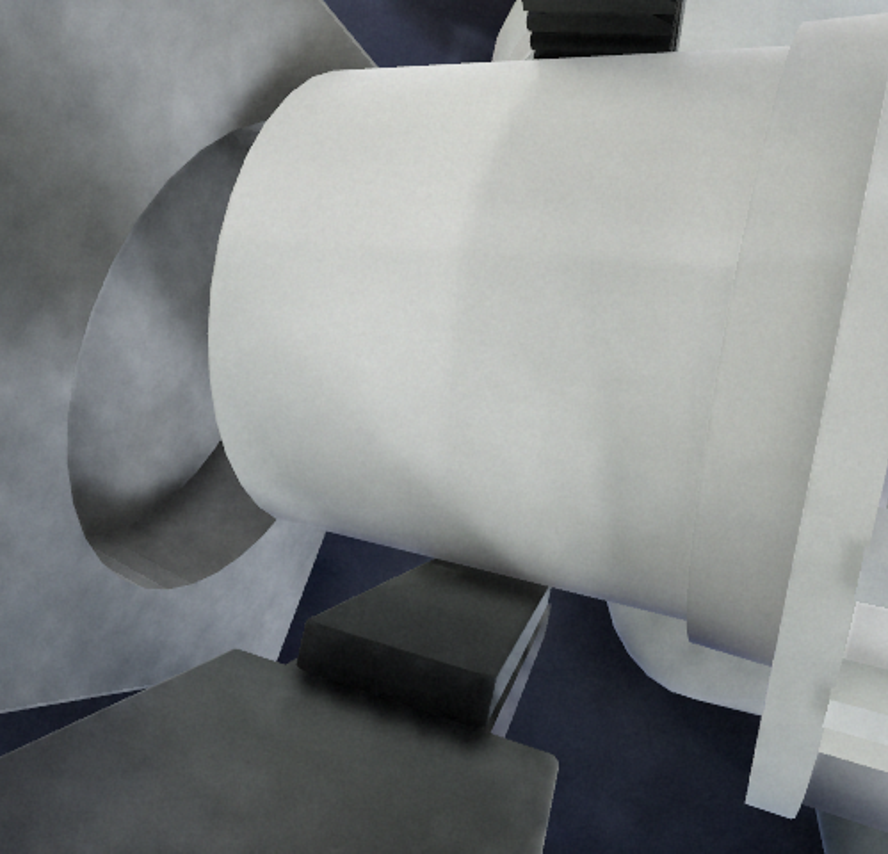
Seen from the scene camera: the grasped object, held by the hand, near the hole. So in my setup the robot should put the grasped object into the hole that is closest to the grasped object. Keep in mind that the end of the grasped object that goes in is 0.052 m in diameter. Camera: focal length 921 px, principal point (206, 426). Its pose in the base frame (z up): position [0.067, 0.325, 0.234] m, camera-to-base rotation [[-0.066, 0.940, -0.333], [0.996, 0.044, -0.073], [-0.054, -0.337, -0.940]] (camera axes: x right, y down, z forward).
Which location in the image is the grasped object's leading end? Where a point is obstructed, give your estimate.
(329, 305)

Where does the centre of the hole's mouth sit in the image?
(243, 369)

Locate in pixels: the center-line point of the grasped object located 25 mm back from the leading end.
(544, 327)

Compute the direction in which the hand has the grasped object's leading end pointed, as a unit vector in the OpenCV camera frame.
[-0.82, -0.16, 0.54]

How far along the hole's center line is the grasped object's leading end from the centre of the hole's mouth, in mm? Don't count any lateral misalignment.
6.7 mm

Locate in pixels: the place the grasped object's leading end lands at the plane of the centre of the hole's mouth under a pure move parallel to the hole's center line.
(283, 292)

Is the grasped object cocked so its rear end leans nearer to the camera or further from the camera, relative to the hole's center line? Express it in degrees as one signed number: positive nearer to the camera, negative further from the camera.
-1

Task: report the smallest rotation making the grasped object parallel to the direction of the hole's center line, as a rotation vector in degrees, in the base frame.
[-1, 5, -9]

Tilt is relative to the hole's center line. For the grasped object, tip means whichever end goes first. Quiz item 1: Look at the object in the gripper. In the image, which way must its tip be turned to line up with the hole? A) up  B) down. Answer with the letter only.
A

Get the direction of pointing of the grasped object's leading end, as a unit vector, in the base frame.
[-0.28, -0.87, -0.41]

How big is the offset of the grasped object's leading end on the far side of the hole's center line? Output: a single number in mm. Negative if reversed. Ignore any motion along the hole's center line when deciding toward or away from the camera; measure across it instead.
3.0

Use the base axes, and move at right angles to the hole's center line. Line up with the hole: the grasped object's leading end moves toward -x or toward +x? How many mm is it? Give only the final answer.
9.8 mm +x

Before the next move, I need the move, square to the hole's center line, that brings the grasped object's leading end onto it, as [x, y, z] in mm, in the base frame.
[9.8, -4.4, -1.8]
